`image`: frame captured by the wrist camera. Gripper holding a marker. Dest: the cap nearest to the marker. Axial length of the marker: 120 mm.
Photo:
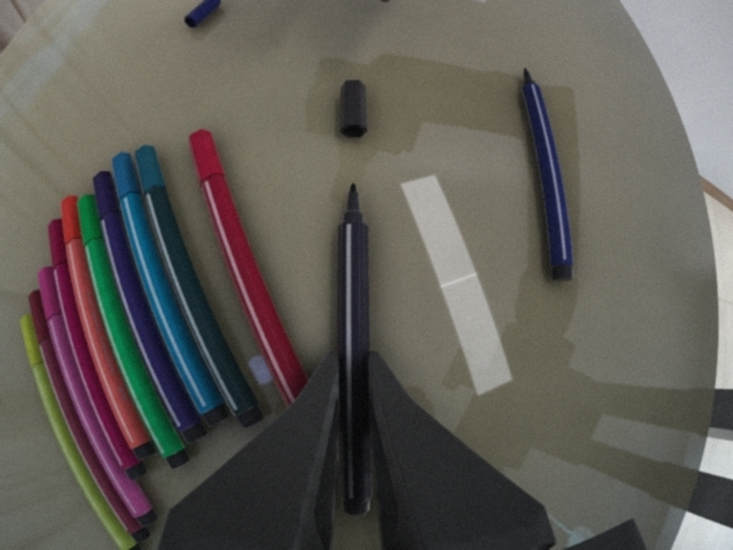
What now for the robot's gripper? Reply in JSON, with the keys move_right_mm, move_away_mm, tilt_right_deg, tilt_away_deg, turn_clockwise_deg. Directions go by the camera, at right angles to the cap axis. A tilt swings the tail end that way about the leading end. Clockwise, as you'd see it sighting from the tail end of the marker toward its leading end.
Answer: {"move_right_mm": 0.3, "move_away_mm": 0.8, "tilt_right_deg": 1, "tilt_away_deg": 2, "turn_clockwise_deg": 0}
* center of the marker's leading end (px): (353, 182)
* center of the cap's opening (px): (353, 131)
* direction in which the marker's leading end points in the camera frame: [-0.01, -0.97, 0.22]
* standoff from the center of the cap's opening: 25 mm
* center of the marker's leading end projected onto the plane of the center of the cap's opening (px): (352, 130)
